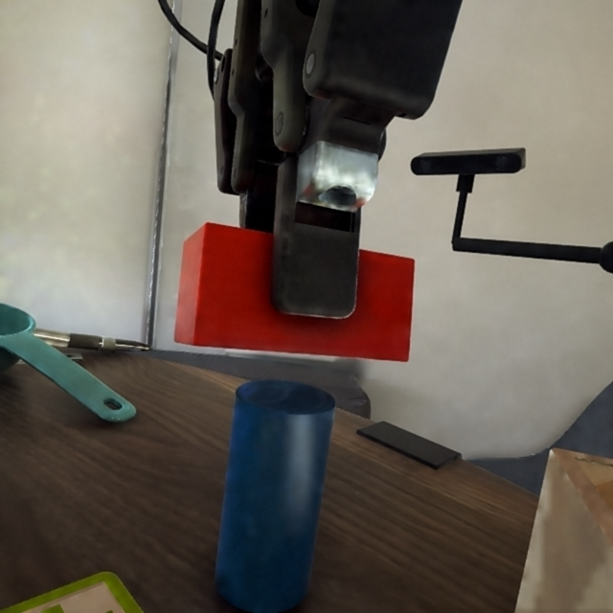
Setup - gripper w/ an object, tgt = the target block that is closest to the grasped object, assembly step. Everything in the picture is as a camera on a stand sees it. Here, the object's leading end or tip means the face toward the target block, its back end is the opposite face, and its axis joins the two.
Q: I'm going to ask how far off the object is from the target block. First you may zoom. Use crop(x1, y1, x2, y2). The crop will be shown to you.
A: crop(70, 160, 450, 540)
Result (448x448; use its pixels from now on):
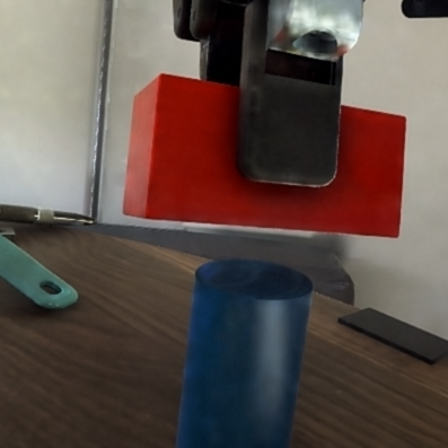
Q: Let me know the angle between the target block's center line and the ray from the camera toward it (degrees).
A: 71
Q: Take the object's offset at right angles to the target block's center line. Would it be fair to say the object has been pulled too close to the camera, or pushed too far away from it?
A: pulled
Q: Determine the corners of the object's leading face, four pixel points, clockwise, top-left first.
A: x=121, y=214, x=339, y=231, x=400, y=238, x=145, y=219
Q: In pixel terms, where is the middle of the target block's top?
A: x=254, y=276
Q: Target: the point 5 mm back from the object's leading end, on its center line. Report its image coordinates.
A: x=261, y=205
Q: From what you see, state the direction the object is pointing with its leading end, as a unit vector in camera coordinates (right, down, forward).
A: [-0.08, 0.99, -0.07]
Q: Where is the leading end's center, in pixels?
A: x=259, y=226
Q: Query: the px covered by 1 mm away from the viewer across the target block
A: 1.3
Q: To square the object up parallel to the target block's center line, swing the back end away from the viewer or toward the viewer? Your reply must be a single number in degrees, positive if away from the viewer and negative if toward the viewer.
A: -13
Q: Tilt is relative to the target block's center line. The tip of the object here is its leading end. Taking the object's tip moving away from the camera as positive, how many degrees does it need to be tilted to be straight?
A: 13°
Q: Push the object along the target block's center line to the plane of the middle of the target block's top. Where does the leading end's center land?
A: x=252, y=281
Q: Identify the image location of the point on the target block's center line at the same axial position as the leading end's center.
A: x=261, y=222
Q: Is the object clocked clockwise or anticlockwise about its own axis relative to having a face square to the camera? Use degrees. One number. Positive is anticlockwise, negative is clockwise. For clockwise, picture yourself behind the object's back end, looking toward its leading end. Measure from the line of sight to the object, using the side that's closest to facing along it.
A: 22
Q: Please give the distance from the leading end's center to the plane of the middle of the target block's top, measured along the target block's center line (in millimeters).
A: 13.8
